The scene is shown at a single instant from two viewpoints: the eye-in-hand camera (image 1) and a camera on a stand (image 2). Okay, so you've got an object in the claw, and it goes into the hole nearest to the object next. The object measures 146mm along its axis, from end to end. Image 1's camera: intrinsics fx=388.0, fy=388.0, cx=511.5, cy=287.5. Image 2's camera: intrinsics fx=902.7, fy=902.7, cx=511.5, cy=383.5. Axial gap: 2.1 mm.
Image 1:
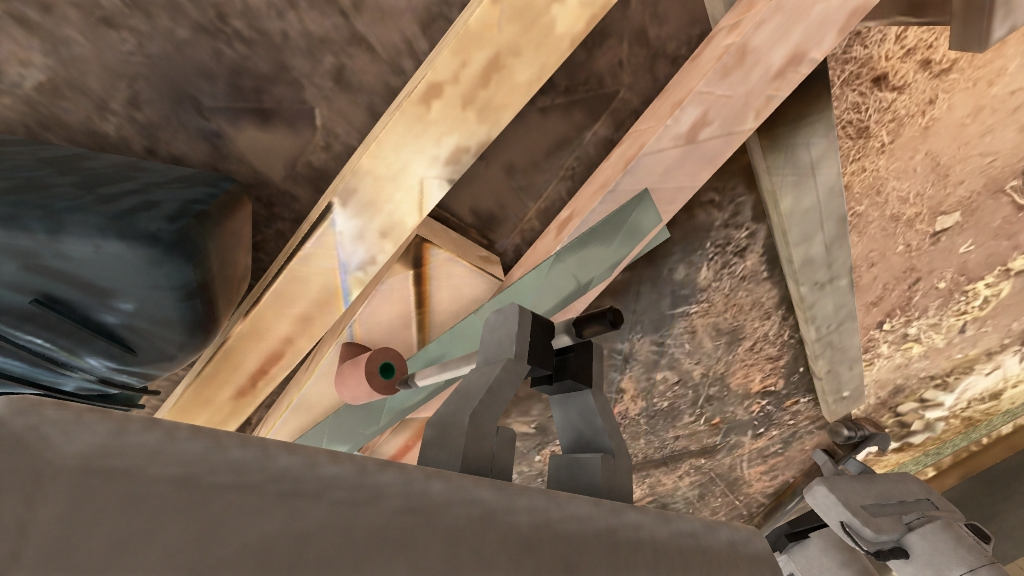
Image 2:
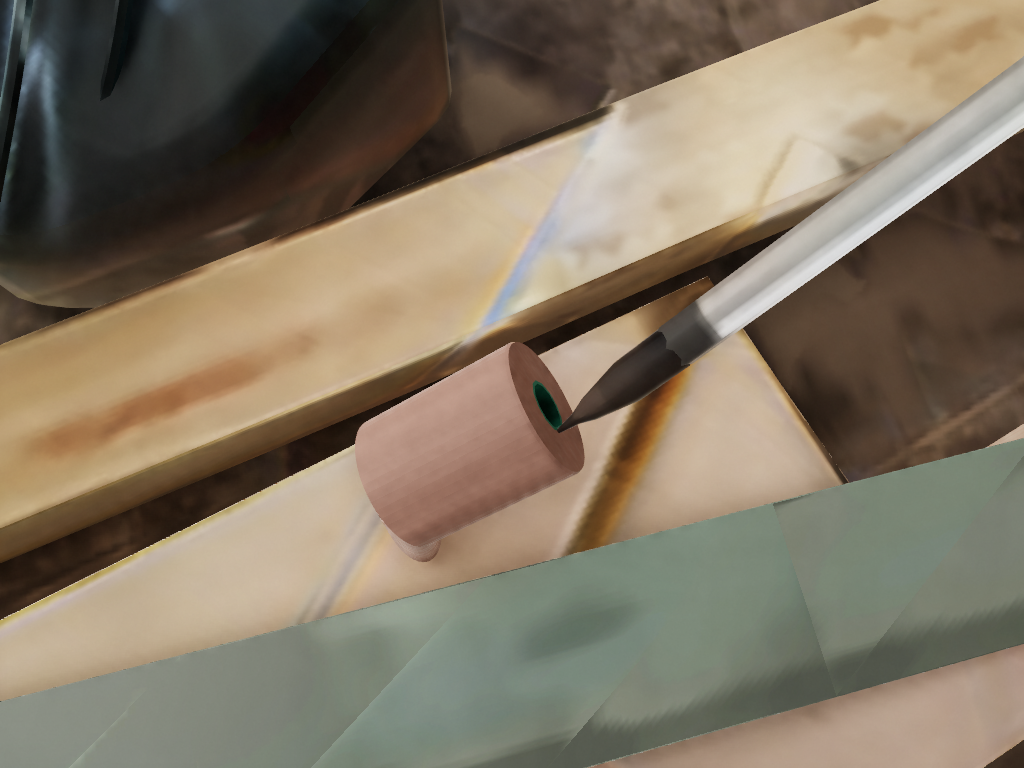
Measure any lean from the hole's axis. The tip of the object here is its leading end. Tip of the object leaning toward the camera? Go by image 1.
No
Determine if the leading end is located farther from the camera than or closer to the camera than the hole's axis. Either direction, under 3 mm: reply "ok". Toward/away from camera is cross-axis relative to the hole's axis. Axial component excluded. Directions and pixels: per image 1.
ok
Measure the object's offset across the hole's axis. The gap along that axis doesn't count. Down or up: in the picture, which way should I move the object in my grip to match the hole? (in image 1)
up
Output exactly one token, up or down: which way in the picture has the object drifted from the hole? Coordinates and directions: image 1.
down
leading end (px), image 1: [395, 386]
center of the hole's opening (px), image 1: [387, 370]
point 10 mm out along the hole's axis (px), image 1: [397, 367]
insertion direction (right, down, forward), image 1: [-0.73, 0.32, 0.60]
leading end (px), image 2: [558, 431]
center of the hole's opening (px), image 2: [547, 405]
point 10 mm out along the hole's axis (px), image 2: [596, 381]
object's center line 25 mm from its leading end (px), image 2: [676, 345]
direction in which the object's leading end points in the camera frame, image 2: [-0.74, 0.57, 0.37]
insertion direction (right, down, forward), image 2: [-0.84, 0.44, 0.32]
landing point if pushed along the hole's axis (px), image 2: [547, 436]
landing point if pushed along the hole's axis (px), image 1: [392, 387]
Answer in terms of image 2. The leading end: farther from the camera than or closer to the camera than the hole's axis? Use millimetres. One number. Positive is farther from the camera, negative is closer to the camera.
-8
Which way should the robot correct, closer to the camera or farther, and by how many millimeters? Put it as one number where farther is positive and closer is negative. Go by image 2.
+8 mm
